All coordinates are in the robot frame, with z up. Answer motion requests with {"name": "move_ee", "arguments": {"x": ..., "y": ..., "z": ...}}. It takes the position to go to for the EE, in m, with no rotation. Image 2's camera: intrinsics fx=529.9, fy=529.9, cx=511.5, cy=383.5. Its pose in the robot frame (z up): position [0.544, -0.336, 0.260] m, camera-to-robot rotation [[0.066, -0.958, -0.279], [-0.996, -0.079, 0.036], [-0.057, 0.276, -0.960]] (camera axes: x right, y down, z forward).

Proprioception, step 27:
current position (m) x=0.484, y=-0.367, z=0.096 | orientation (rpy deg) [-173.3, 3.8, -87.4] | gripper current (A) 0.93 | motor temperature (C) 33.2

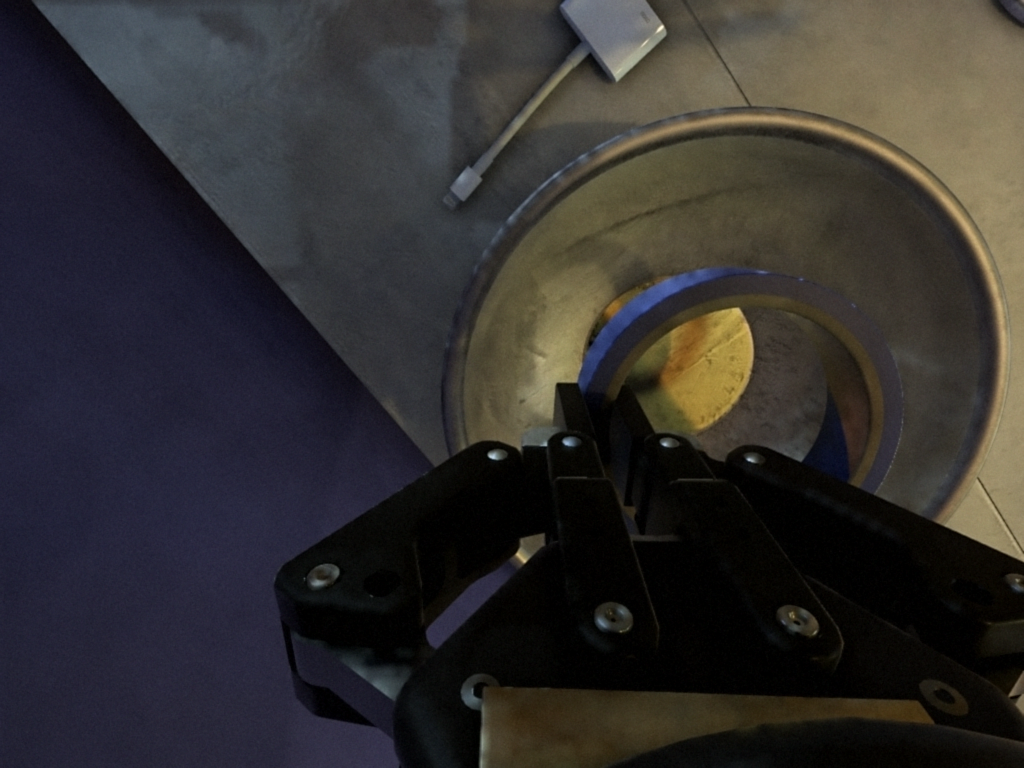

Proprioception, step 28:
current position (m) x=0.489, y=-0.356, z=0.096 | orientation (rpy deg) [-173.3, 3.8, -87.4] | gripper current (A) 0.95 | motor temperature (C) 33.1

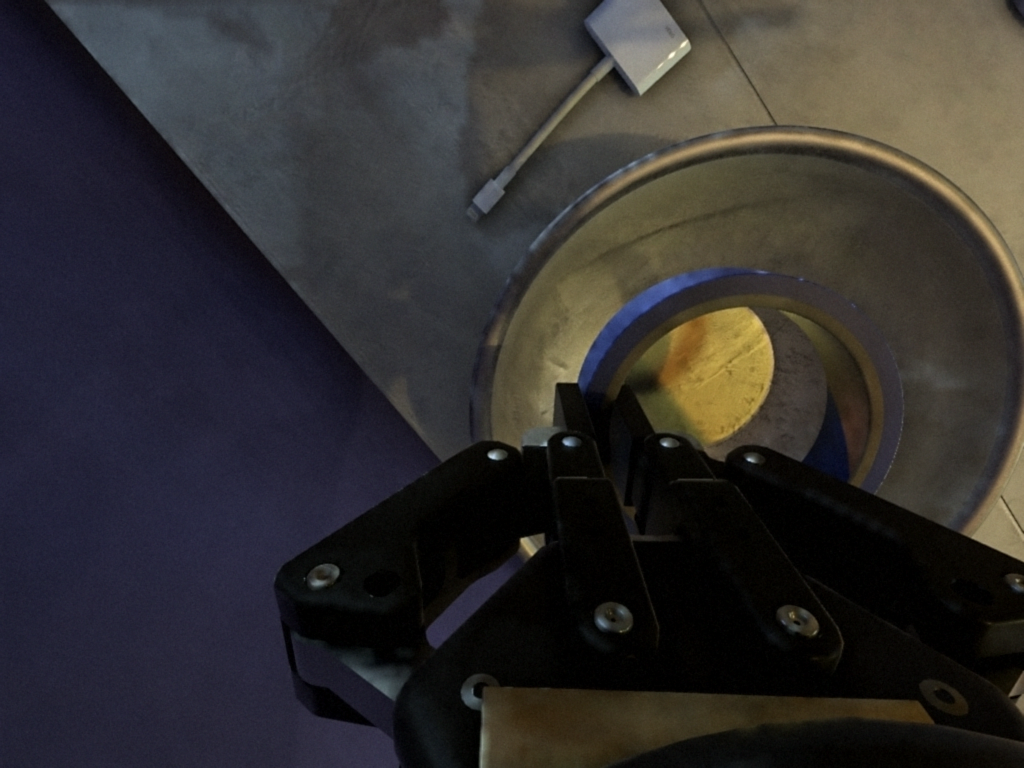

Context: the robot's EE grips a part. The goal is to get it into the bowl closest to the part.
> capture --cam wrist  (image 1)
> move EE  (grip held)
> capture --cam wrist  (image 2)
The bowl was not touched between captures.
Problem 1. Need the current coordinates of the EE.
x=0.489, y=-0.356, z=0.096

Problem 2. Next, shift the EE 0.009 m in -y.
{"name": "move_ee", "arguments": {"x": 0.489, "y": -0.365, "z": 0.096}}

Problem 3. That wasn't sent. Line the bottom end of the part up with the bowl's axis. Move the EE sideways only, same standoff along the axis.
{"name": "move_ee", "arguments": {"x": 0.481, "y": -0.371, "z": 0.096}}

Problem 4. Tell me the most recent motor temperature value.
33.1 C
